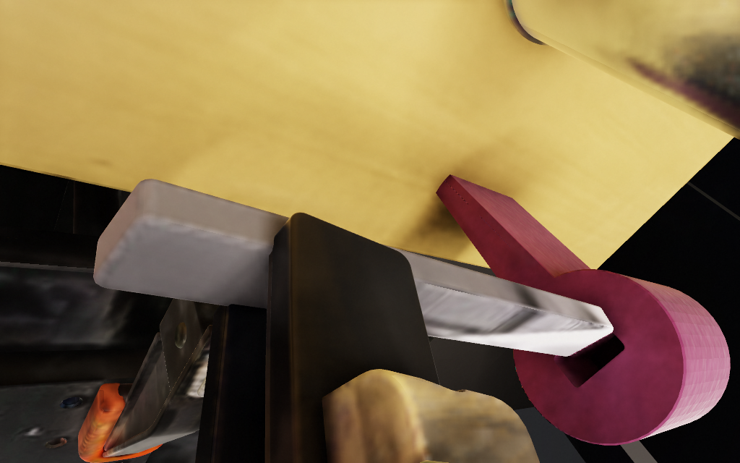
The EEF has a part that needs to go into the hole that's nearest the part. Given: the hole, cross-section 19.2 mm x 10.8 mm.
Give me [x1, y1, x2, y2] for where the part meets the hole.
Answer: [440, 203, 700, 463]
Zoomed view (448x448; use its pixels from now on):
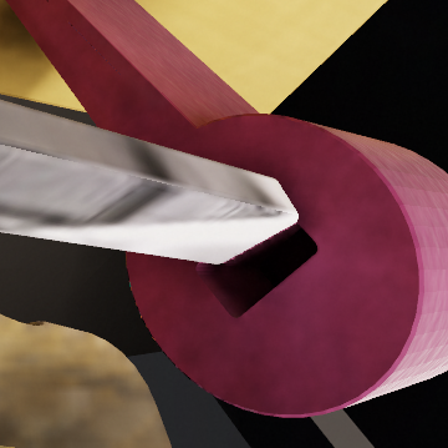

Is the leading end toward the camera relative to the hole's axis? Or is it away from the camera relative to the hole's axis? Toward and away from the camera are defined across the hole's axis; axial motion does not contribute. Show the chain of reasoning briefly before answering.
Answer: Leading end at (251, 222), hole at (253, 258)
Gap along the axis ≈ 2.5 mm
Pushed straight in, it lands at (257, 222)
Its miss has a component of 7.4 px toward the camera
Scale that way ≈ 5.99 px/mm
Offset = 7.4 / 5.99 = 1.2 mm
Answer: Toward

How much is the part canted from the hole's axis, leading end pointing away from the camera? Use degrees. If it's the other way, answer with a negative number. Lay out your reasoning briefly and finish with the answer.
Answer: Leading end at (251, 222)
50 mm back along its center line: (63, 180)
If it were straight, that would be at (76, 213)
The difference has a component of 12.5 px away from the camera
At about 6.6 px/mm, that's 12.5 / 6.6 = 1.9 mm
Its back end leans asin(1.9 / 50) = 2° that way, so its leading end points toward the camera
Answer: -2

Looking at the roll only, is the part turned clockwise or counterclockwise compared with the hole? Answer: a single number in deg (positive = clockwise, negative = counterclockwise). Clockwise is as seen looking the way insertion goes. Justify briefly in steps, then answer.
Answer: Across its leading end, its midline runs from (239, 201) to (263, 243)
Matched to the hole, that would run from (236, 204) to (267, 240)
So it's rolled about 10° clockwise
Answer: 10

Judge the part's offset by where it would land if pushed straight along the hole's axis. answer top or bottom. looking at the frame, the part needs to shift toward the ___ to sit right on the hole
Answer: bottom

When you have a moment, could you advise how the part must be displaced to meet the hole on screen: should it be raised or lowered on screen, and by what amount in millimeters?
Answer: Lowered, 6.0 mm

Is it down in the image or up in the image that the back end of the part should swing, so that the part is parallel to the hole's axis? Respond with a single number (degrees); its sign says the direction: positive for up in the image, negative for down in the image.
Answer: -5

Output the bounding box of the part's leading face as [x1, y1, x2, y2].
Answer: [202, 177, 305, 265]

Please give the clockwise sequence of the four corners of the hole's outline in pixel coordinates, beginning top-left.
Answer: (192, 268), (272, 196), (321, 248), (234, 321)

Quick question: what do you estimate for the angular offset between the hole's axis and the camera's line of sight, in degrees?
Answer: 24°

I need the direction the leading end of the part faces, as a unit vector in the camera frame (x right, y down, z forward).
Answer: [0.76, 0.24, 0.61]
